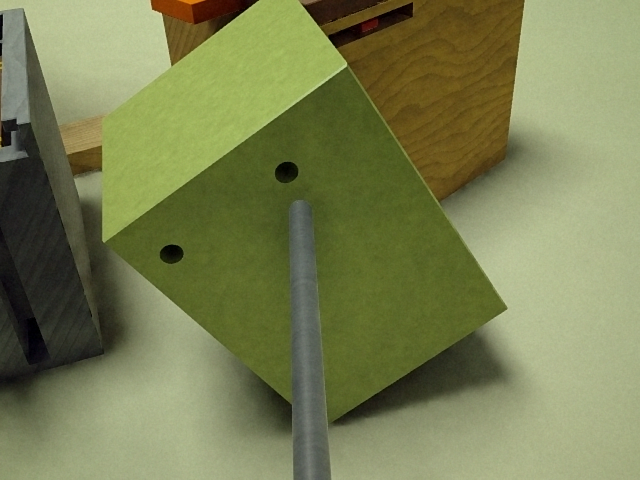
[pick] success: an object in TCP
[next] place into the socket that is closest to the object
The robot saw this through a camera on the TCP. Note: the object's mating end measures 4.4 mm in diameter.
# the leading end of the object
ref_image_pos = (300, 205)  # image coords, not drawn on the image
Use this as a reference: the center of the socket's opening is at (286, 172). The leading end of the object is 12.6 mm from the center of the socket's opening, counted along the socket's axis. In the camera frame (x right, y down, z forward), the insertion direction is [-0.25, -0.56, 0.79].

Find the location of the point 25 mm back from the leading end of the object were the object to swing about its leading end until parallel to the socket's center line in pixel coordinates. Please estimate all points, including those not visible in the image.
(334, 284)

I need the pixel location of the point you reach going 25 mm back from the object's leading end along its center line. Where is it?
(303, 281)

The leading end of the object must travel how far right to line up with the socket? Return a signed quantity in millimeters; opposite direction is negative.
0.1

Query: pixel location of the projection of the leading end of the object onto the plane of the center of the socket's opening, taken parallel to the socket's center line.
(286, 174)

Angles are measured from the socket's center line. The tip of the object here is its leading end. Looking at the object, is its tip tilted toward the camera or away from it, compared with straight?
away

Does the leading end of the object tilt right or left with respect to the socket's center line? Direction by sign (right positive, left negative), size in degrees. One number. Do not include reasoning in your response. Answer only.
10

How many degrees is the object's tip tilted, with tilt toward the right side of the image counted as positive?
10°

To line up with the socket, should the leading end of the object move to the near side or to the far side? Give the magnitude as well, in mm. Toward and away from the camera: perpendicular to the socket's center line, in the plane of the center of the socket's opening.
0.4 mm to the near side
